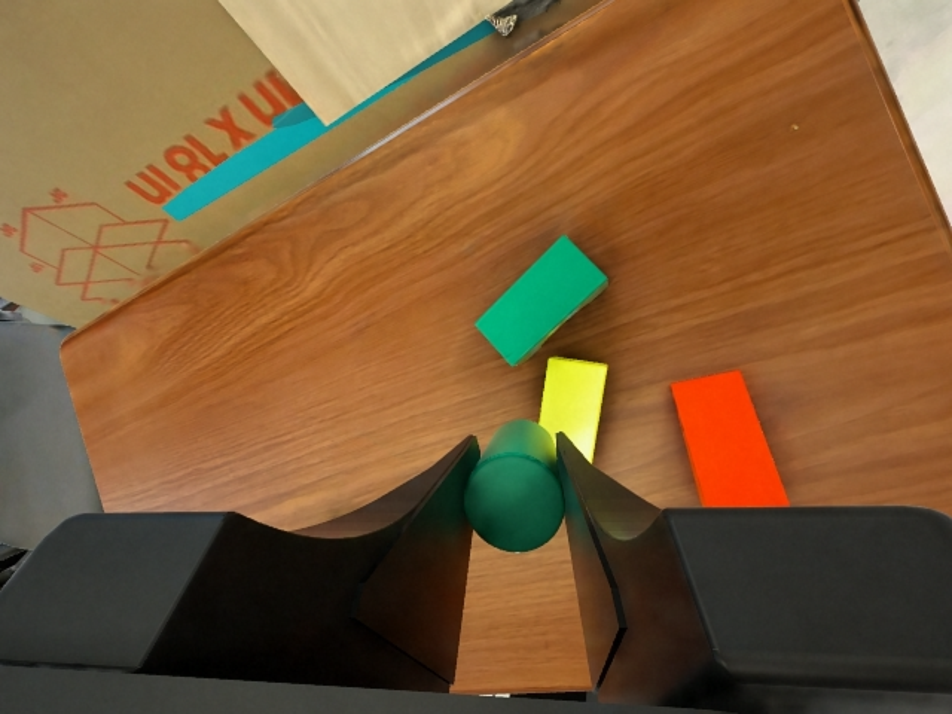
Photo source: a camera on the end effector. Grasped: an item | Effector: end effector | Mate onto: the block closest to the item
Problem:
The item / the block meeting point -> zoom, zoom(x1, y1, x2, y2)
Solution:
zoom(430, 320, 680, 570)
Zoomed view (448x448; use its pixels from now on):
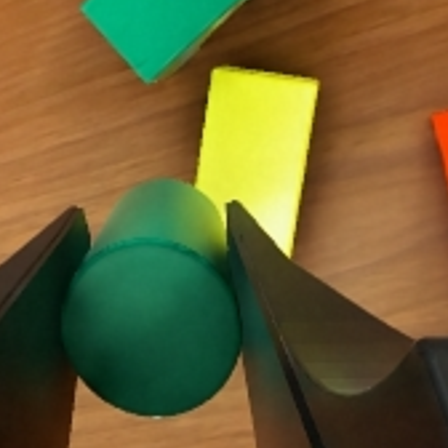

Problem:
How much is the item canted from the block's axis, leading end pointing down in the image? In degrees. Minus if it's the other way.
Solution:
+2

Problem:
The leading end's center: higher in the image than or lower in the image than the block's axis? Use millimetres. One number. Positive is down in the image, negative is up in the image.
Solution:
+8.7

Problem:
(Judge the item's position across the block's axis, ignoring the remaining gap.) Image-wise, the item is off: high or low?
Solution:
Low

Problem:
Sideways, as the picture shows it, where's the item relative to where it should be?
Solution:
Too far left

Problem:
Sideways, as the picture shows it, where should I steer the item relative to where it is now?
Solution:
Further right

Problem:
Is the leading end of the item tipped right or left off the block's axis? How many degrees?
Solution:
11° left

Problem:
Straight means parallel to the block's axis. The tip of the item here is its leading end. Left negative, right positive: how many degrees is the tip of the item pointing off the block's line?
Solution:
-11°

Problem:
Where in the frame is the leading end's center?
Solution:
(165, 237)

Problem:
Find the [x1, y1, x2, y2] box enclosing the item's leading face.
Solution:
[106, 178, 226, 297]

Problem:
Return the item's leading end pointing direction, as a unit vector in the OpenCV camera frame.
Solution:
[0.15, -0.03, 0.99]

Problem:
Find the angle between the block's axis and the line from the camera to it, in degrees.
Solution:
14

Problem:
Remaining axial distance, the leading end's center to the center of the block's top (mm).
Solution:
Can't tell exactly when looking along the axis: probably 19 to 40 mm. A look from the side would settle it.

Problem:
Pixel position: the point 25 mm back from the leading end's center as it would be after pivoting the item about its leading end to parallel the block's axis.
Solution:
(139, 271)

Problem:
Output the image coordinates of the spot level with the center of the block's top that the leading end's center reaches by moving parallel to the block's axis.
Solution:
(189, 207)

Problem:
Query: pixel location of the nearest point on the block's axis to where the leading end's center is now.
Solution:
(233, 209)
